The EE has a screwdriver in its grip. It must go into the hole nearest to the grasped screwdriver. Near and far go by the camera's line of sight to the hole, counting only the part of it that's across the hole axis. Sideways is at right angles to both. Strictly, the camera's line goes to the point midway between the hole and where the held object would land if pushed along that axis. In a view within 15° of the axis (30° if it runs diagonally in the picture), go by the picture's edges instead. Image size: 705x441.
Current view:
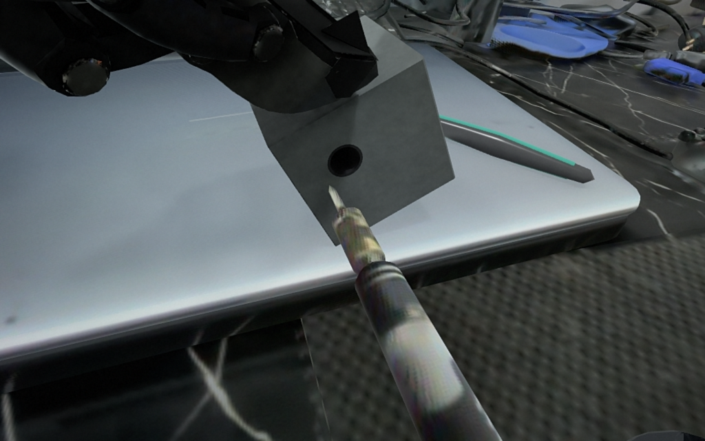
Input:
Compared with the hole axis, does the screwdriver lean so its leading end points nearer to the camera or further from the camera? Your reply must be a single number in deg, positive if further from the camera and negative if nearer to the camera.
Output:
-1
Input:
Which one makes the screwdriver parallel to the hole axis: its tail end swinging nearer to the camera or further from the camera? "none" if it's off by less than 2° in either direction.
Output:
none
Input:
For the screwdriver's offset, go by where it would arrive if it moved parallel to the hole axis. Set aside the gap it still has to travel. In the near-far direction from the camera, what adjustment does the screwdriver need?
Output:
Move it nearer the camera.
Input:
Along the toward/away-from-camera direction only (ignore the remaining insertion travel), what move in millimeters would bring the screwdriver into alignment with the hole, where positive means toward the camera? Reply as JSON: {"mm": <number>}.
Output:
{"mm": 2.4}
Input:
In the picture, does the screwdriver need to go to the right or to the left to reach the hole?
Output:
It needs to go to the right.
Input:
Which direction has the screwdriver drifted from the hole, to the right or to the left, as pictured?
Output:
It has drifted to the left.
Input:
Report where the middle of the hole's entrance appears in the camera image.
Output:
(345, 161)
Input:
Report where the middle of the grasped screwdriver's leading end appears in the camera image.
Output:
(329, 185)
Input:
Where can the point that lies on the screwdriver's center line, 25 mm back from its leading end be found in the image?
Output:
(353, 232)
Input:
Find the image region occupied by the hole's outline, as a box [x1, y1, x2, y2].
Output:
[330, 146, 360, 174]
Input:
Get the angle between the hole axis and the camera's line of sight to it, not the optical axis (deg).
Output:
37
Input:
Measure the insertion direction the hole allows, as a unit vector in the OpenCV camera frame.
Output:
[-0.35, -0.61, 0.71]
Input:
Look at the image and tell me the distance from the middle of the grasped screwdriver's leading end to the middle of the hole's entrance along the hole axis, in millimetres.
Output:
3.9
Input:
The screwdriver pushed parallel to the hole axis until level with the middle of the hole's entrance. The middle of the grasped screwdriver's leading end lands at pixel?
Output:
(326, 179)
